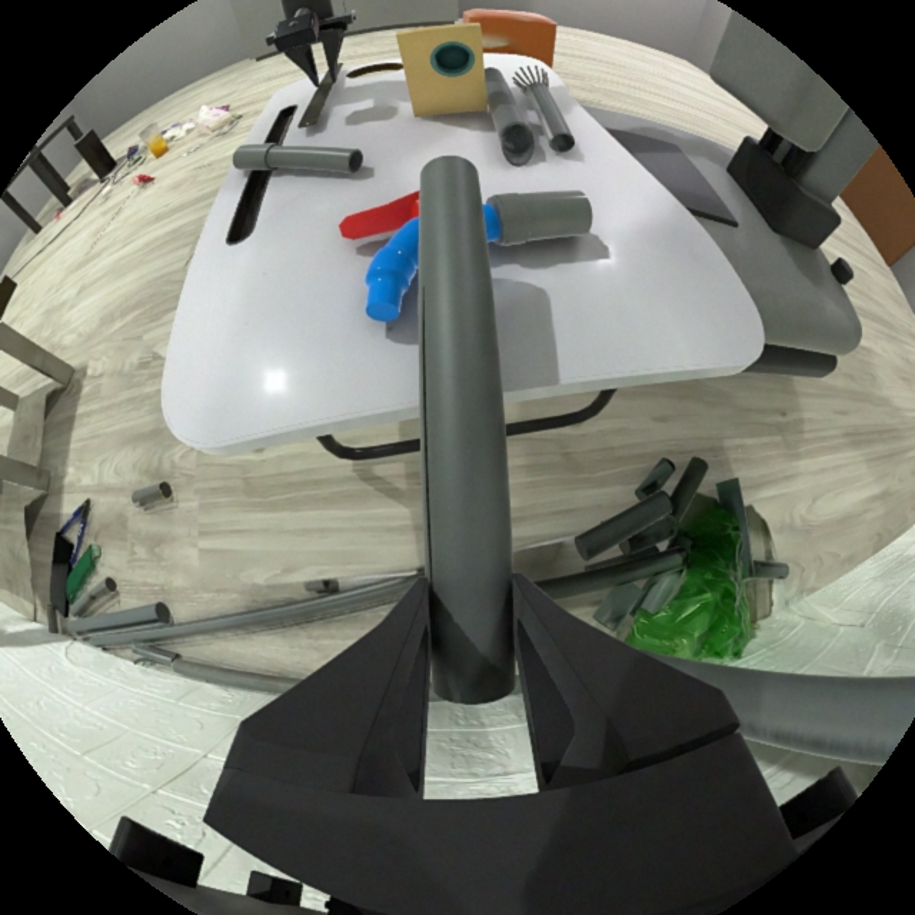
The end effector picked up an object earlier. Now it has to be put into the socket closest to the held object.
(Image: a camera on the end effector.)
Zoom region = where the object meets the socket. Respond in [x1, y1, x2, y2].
[230, 0, 660, 430]
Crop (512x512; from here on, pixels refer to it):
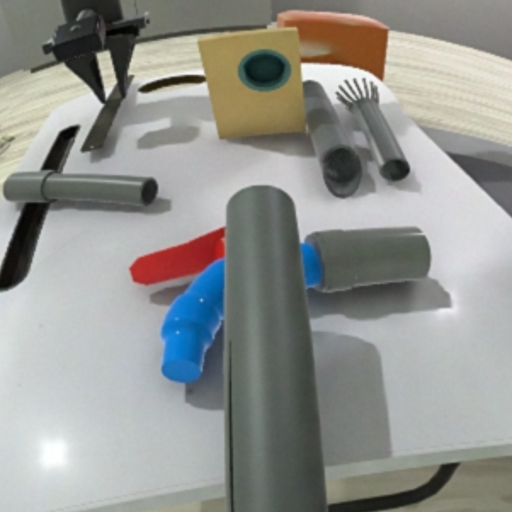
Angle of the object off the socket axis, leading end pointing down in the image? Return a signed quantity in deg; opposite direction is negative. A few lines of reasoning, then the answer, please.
Leading end at (260, 210)
50 mm back along its center line: (265, 296)
If it were straight, that would be at (261, 287)
The difference has a component of 9.1 px down in the image
At about 2.1 px/mm, that's 9.1 / 2.1 = 4.3 mm
Its back end leans asin(4.3 / 50) = 5° that way, so its leading end points up in the image
So: -5
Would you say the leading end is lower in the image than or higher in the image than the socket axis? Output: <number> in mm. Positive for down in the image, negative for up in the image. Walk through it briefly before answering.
Leading end at (260, 210), socket at (264, 70)
Gap along the axis ≈ 218.1 mm
Pushed straight in, it lands at (258, 81)
Its miss has a component of 10.6 px down in the image
Scale that way ≈ 1.07 px/mm
Offset = 10.6 / 1.07 = 9.9 mm
So: 9.9
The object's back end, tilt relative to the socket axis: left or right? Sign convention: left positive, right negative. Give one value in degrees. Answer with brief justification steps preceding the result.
Leading end at (260, 210)
50 mm back along its center line: (265, 296)
If it were straight, that would be at (261, 287)
The difference has a component of 3.4 px right
At about 3.04 px/mm, that's 3.4 / 3.04 = 1.1 mm
Its back end leans asin(1.1 / 50) = 1° that way, so its leading end points left
So: -1
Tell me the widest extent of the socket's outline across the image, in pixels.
43 px
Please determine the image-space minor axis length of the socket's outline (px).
34 px
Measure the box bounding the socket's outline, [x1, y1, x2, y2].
[242, 53, 285, 87]
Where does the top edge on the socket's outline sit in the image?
(264, 53)
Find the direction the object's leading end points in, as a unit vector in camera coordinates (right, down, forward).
[-0.04, -0.99, 0.15]
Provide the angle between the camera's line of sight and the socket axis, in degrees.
13°
